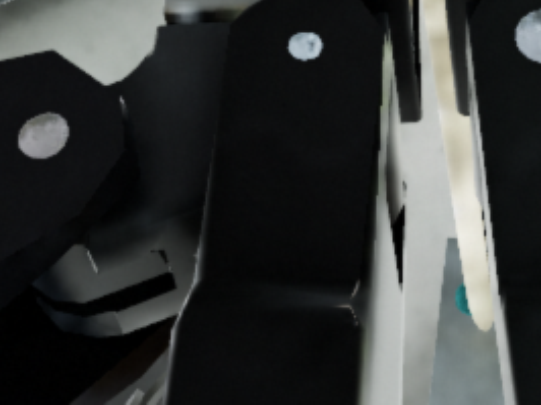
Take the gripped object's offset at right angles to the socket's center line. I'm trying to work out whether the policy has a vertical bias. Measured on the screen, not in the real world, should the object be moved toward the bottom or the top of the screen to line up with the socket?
Top

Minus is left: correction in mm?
-2.3 mm
